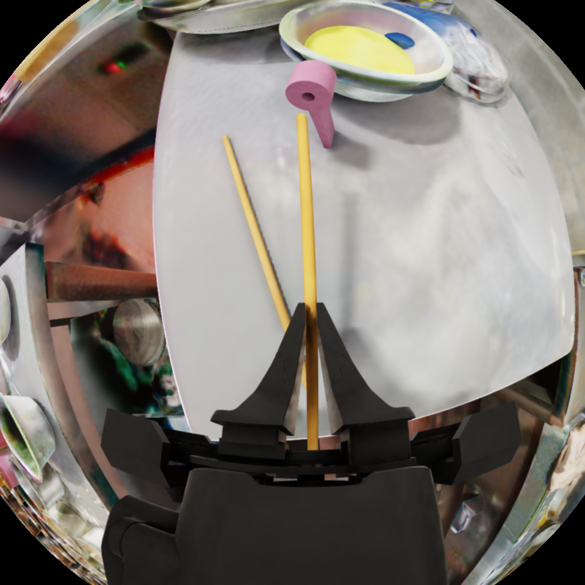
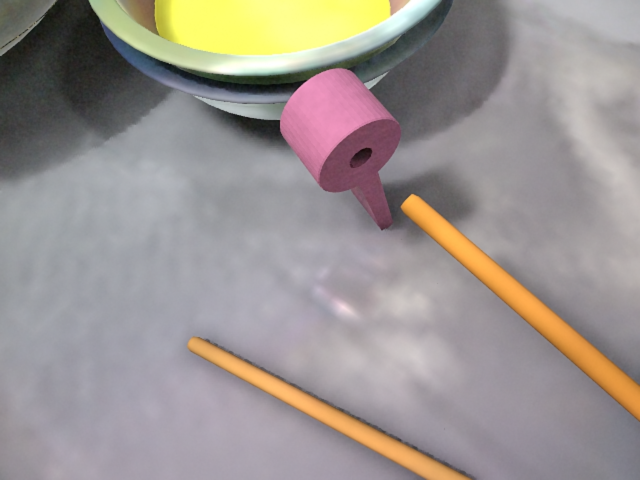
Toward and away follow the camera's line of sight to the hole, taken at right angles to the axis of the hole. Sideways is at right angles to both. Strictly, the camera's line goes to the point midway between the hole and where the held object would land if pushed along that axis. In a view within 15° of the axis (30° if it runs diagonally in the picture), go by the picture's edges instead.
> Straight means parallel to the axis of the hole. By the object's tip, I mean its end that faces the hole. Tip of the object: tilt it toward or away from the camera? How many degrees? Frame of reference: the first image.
Away, 6°
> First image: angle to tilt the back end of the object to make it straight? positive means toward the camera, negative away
+6°
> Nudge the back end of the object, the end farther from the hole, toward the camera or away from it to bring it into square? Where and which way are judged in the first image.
Toward the camera
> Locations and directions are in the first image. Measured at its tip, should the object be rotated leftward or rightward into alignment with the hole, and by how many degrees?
Rightward, 16°
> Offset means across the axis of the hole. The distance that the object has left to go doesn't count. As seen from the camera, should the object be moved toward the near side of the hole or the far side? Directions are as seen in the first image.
far
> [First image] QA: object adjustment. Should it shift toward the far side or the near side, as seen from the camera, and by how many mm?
Far side, 5.8 mm
